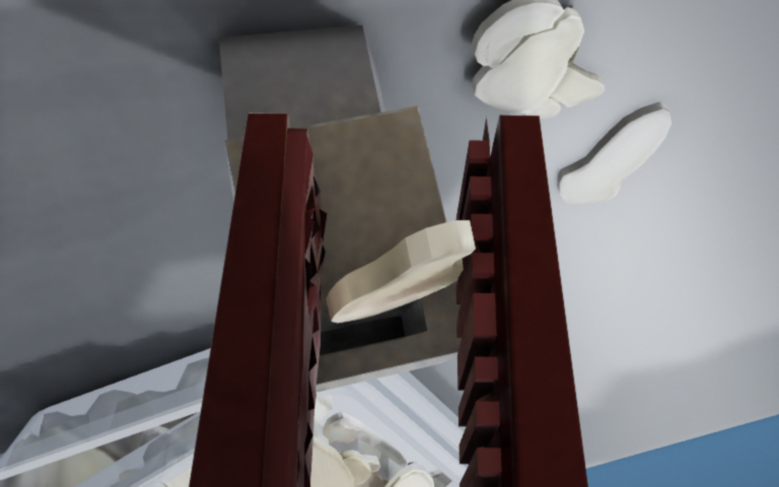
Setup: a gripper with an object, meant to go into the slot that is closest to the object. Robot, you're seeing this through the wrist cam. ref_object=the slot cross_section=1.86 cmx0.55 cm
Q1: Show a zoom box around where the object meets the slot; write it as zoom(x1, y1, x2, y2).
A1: zoom(240, 180, 500, 440)
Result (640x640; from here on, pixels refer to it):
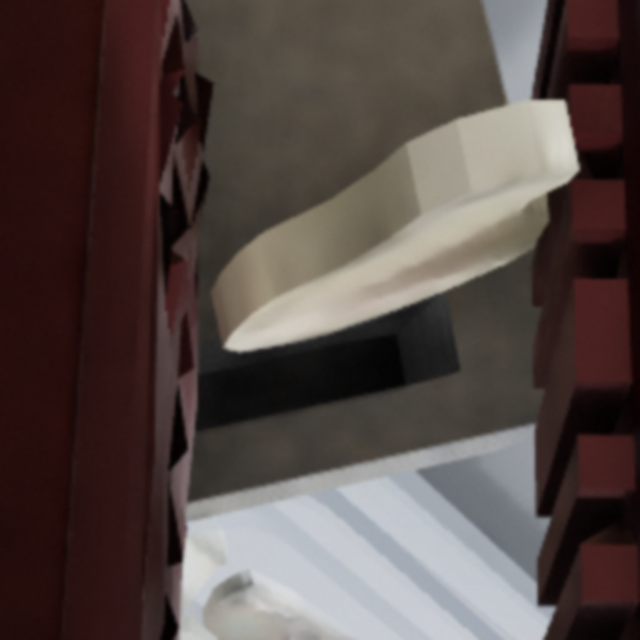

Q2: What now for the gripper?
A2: Turn the object 6° clockwise, as seen from its back end. Then slide it straight in.

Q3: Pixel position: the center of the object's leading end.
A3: (358, 296)

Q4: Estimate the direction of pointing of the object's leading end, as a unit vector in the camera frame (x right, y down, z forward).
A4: [-0.12, 0.21, 0.97]

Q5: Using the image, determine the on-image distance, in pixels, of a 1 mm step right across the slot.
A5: 16.2

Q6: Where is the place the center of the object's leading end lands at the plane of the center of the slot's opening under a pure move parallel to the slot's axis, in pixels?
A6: (305, 356)
